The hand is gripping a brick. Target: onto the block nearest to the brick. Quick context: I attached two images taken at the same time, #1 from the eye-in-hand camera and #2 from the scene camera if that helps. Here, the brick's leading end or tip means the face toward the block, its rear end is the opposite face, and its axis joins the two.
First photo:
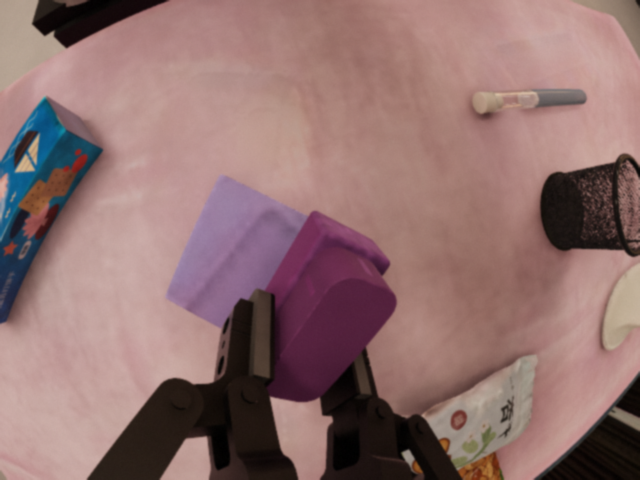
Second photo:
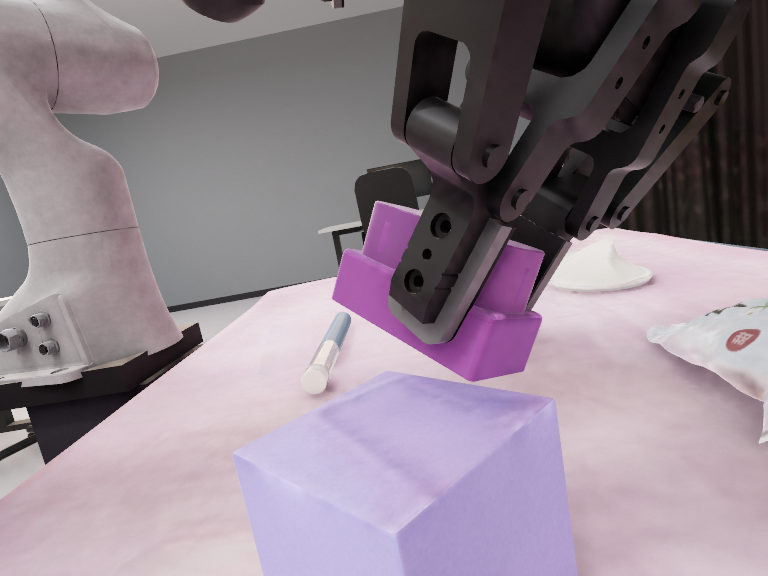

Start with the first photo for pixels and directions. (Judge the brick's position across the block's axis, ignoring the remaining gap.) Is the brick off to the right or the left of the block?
It's off to the right.
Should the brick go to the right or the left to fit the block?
It should go to the left.
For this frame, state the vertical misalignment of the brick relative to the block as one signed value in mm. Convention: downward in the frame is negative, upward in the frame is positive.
-7 mm
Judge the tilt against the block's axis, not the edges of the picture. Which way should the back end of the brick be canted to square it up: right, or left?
It should be canted left.
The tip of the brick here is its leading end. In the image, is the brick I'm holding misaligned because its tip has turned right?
No
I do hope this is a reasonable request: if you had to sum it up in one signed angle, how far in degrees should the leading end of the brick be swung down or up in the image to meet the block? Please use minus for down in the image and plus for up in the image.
-25°
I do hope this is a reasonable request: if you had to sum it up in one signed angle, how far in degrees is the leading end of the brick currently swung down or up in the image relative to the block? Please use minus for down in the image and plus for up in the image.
+25°
